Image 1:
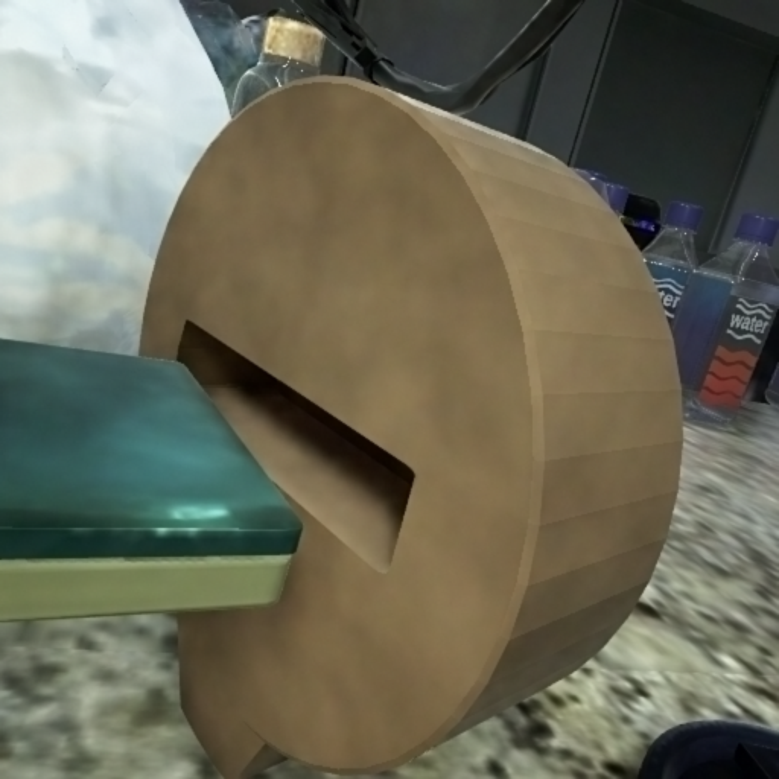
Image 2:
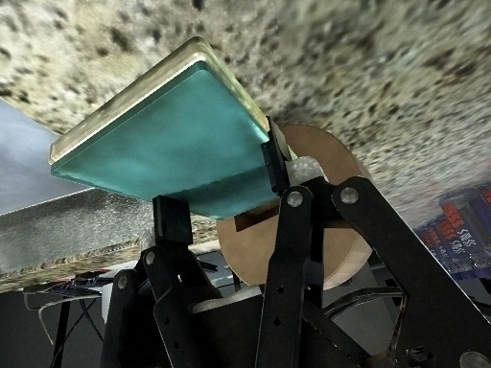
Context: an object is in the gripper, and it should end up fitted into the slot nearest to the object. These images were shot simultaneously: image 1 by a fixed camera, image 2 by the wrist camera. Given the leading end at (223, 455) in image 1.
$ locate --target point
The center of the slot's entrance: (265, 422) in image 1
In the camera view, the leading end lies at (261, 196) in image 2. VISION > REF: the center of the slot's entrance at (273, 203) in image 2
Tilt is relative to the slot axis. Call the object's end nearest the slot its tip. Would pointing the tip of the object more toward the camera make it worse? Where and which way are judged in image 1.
Yes
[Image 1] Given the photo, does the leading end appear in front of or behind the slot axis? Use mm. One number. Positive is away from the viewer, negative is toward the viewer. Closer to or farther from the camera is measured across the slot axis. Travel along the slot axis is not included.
-1
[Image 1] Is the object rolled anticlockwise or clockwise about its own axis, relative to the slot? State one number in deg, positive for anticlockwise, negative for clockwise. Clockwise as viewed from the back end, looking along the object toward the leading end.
1
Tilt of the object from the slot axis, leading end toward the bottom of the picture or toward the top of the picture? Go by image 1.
Down
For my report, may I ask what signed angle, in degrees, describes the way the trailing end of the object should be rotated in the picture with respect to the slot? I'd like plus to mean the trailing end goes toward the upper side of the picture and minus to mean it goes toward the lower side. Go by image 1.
-8°
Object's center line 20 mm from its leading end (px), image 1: (106, 448)
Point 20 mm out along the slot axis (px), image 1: (166, 428)
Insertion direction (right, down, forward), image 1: [0.74, -0.01, 0.68]
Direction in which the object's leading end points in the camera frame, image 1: [0.83, 0.11, 0.54]
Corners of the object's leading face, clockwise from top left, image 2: (218, 206), (306, 168), (312, 185), (221, 221)
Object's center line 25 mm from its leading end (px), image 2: (245, 187)
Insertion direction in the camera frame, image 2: [0.64, 0.25, 0.72]
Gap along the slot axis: 10 mm
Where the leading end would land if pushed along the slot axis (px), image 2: (269, 199)
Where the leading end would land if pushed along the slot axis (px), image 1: (269, 451)
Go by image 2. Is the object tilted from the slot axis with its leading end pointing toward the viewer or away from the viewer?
Away
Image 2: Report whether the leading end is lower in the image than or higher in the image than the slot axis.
Higher
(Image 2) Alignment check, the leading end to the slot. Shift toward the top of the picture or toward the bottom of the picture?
Down
